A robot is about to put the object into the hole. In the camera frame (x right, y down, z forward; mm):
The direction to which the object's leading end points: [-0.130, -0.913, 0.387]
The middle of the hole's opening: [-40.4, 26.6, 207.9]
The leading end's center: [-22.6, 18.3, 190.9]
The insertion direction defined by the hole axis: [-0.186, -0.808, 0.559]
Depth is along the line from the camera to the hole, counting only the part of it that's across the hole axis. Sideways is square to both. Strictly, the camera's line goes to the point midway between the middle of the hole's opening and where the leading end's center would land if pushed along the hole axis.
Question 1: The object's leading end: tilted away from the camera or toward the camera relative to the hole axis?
Toward
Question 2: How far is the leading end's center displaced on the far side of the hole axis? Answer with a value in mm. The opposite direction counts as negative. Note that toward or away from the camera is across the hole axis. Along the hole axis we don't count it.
-19.9
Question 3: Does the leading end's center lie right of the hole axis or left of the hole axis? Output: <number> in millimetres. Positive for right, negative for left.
15.6
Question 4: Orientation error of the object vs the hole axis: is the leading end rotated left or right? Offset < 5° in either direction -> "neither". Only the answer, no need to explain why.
neither
